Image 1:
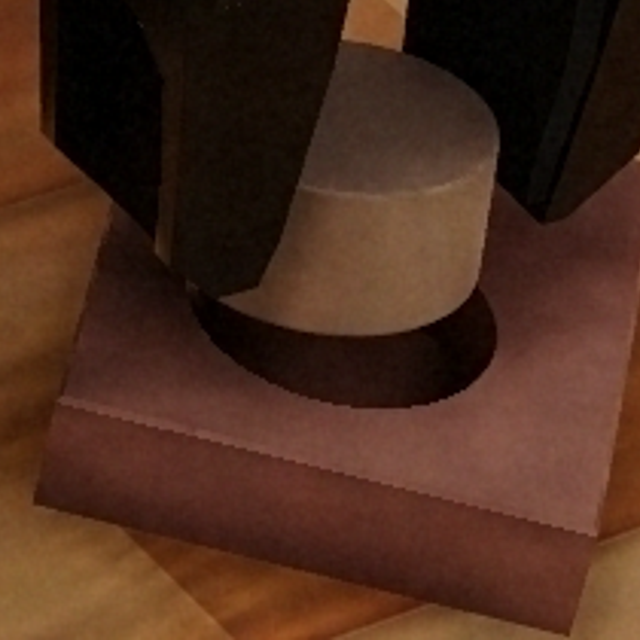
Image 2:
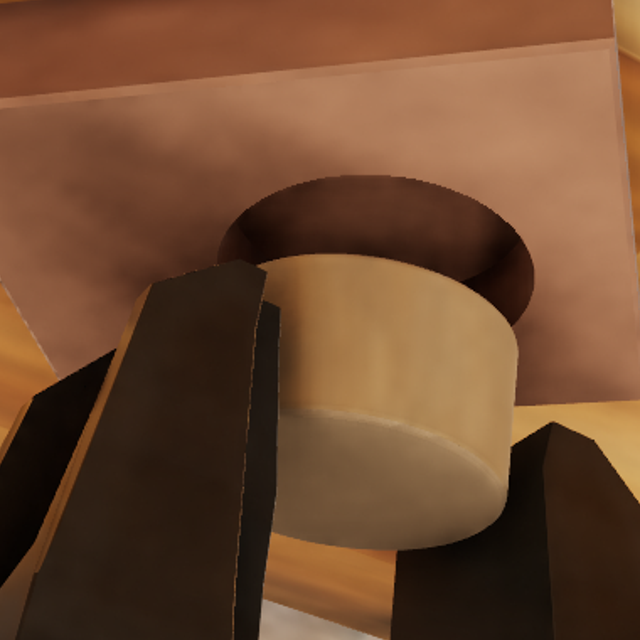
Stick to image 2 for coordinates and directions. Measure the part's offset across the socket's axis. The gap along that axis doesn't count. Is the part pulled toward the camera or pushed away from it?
pushed

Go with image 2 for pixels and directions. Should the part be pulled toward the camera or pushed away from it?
pulled

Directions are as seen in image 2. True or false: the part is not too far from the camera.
False

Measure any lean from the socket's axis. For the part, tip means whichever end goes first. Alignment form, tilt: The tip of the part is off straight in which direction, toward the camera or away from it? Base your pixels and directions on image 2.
The tip is off straight by 6.1° toward the camera.

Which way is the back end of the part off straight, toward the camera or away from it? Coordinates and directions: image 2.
Away from the camera, by 6.1°.

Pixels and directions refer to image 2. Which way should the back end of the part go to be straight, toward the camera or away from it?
Toward the camera, by 6.1°.

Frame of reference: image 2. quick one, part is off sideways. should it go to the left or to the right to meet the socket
to the right

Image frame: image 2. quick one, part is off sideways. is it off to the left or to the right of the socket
to the left

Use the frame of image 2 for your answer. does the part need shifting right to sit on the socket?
yes

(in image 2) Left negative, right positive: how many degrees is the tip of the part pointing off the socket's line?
3.7°
